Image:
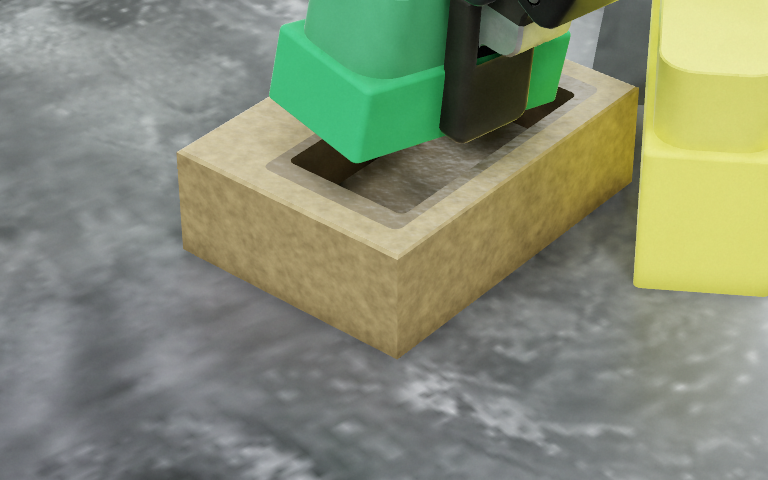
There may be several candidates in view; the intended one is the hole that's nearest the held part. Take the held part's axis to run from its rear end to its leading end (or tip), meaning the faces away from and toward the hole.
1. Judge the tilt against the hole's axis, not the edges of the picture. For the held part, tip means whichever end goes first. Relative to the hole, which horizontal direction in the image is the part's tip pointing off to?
Left
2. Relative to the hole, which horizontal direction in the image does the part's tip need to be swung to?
Right
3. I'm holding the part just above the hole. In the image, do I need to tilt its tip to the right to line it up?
Yes
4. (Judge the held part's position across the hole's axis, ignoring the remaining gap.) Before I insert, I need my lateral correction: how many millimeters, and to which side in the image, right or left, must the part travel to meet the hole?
5 mm, right
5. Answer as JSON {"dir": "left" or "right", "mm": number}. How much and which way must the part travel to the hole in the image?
{"dir": "right", "mm": 5}
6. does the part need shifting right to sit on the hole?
yes
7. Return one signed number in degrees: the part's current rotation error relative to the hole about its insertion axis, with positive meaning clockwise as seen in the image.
9
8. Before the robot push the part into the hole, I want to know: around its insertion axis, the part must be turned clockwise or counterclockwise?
Counterclockwise
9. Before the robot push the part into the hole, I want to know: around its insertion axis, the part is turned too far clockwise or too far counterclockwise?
Too far clockwise
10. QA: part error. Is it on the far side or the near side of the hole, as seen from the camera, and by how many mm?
Near side, 4 mm
